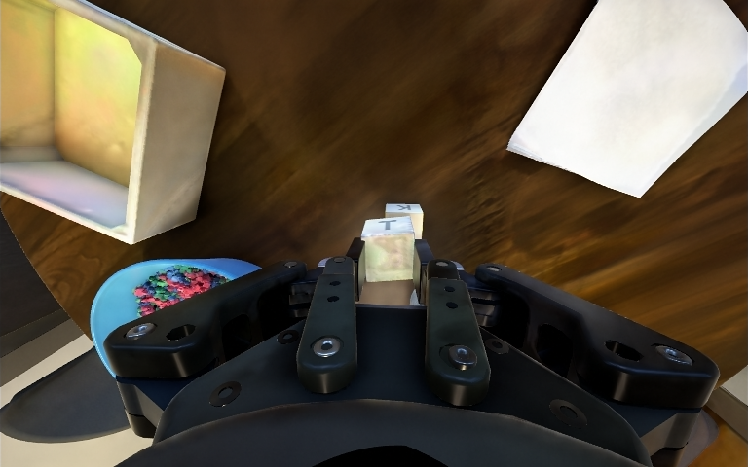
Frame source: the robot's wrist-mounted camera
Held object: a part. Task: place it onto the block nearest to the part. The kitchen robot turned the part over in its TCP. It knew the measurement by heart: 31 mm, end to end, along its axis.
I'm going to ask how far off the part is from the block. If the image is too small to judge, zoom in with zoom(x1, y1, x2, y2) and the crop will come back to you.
zoom(300, 160, 430, 290)
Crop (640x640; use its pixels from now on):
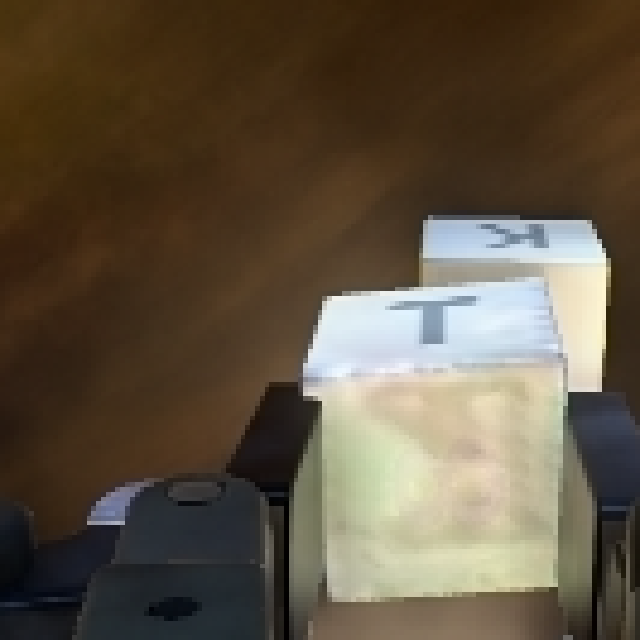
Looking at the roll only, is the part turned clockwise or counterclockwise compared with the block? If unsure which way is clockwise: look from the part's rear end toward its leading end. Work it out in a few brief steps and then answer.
Across its leading end, its midline runs from (334, 396) to (551, 378)
Matched to the block, that would run from (334, 385) to (551, 389)
So it's rolled about 6° counterclockwise
Answer: Counterclockwise
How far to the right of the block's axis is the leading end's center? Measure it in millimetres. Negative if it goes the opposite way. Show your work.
Leading end at (442, 387), block at (511, 348)
Gap along the axis ≈ 27.1 mm
Pushed straight on, it lands at (443, 327)
Its miss has a component of 66.5 px left
Scale that way ≈ 6.34 px/mm
Offset = 66.5 / 6.34 = 10.5 mm
Answer: -10.5
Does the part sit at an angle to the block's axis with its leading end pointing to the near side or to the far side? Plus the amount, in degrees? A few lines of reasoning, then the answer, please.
If it were straight, the part would be seen about 21° from end-on
It's seen about 21° from end-on
Its rear end leans 21 - 21 = 0°
Answer: 0 deg
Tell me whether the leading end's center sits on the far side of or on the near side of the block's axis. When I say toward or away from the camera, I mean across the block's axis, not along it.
Near side
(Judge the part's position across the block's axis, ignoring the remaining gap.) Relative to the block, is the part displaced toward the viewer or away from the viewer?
Toward the viewer
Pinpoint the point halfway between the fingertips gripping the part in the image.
(442, 468)
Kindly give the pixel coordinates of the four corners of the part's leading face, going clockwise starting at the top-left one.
(322, 294), (545, 275), (558, 476), (347, 492)
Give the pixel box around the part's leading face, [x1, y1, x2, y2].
[322, 275, 558, 492]
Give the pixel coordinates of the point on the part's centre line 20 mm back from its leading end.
(442, 445)
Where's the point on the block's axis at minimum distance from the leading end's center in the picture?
(520, 410)
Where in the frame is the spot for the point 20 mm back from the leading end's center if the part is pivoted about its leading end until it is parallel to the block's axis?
(441, 444)
